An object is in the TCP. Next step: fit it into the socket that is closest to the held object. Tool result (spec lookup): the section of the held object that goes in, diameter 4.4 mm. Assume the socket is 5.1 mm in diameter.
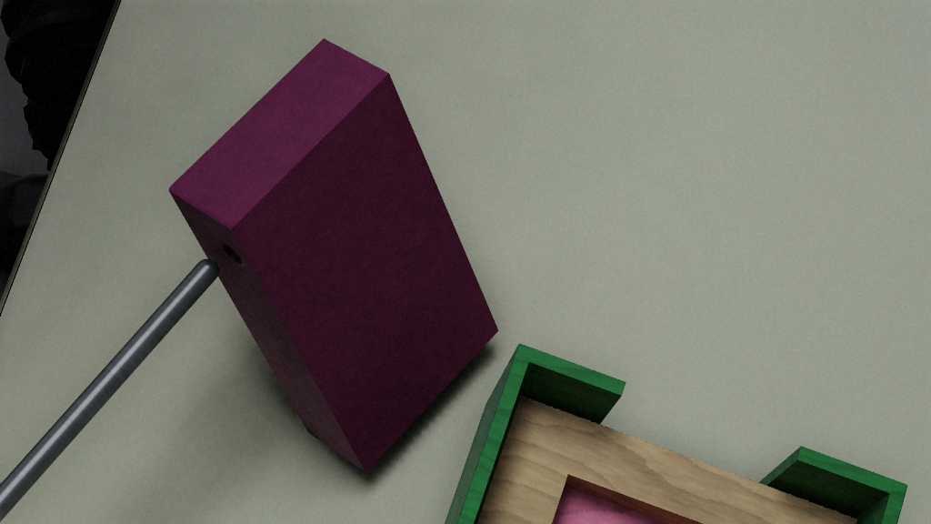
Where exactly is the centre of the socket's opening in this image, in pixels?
[231, 253]
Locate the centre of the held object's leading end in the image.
[214, 262]
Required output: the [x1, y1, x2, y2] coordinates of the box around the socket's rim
[221, 243, 242, 264]
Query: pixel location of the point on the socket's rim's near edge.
[234, 251]
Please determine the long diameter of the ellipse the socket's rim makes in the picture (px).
28 px
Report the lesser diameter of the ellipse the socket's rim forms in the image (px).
7 px
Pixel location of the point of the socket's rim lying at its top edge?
[221, 243]
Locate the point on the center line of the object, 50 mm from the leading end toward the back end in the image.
[33, 465]
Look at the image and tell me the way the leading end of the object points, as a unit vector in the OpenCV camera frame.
[0.60, -0.72, 0.36]
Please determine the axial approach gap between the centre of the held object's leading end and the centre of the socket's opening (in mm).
2 mm
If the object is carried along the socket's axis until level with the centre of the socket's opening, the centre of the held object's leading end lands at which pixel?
[220, 256]
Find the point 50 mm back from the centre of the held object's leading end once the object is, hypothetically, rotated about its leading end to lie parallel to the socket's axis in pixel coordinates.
[19, 455]
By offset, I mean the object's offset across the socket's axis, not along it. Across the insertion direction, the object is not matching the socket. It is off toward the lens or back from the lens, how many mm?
Back from the lens, 7 mm.
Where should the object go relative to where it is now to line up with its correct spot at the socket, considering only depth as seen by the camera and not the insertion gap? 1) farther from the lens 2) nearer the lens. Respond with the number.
2
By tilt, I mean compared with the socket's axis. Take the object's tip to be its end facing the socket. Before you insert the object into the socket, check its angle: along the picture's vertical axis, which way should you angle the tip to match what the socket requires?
Down
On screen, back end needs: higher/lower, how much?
Higher, 3°
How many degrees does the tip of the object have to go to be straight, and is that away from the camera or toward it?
3°, toward the camera
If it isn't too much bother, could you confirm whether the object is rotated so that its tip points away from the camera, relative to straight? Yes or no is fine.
Yes
